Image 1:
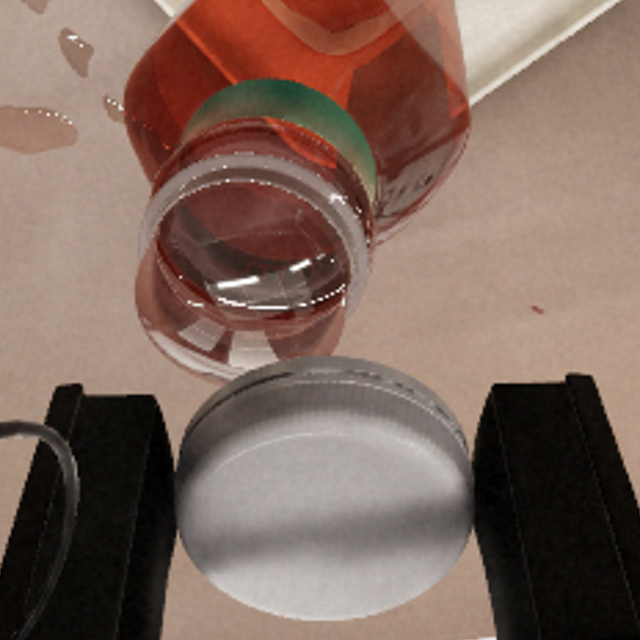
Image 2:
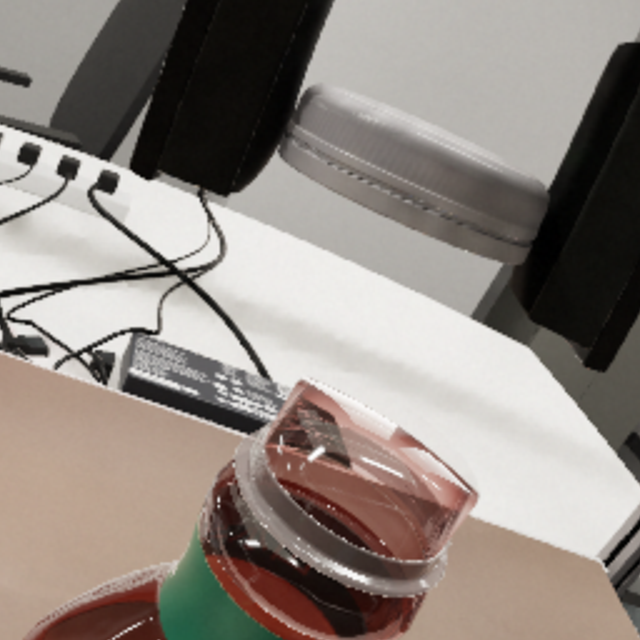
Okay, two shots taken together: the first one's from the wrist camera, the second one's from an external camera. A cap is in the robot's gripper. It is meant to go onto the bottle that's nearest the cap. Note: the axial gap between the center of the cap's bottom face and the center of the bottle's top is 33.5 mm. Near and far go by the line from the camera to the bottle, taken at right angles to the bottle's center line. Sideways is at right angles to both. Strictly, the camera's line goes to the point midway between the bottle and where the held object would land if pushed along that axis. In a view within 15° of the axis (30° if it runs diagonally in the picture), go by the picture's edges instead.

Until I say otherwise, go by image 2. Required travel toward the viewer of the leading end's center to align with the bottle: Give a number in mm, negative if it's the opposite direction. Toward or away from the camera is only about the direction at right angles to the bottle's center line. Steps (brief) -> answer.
Image 2: leading end at [402, 201], bottle at [389, 438]
Image 1: leading end at [324, 472], bottle at [238, 307]
Let g be the gap along the axis, d the offset away from image 2's camera, and s the offset to the right in image 2
s ≈ -17.2 mm
In image 2 it looks 30.9 mm out along the axis: 0.93 g + 0.38 d + 0.03 s = 30.9
In image 1 it looks 18.7 mm out along the axis: 0.58 g + 0.81 d + 0.09 s = 18.7
Solving: g = 33.3 mm, d = 1.1 mm
=> +1.1
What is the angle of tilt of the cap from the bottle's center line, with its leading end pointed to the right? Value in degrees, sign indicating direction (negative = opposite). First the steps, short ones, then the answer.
Leading end at [402, 201]
10 mm back along its center line: [428, 141]
If it were straight, that would be at [434, 144]
The difference has a component of 6.1 px to the left
At about 6.85 px/mm, that's 6.1 / 6.85 = 0.9 mm
Its tail end leans asin(0.9 / 10) = 5° that way, so its leading end points to the right
=> +5
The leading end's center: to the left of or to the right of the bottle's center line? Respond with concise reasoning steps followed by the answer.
Leading end at [402, 201], bottle at [389, 438]
Gap along the axis ≈ 33.5 mm
Pushed straight on, it lands at [301, 380]
Its miss has a component of 105.9 px to the left
Scale that way ≈ 6.16 px/mm
Offset = 105.9 / 6.16 = 17.2 mm
=> Left
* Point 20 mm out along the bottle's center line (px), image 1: [217, 382]
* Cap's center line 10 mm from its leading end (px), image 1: [325, 523]
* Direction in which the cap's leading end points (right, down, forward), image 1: [-0.06, -0.50, 0.86]
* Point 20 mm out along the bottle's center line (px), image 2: [455, 336]
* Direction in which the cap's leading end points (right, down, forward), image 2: [-0.33, 0.79, 0.52]
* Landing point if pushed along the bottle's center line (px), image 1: [340, 332]
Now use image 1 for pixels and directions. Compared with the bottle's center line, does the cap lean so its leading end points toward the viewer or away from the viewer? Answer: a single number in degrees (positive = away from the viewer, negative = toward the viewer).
+2
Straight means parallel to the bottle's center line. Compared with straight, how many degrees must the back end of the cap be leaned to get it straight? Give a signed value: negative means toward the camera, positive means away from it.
+2°
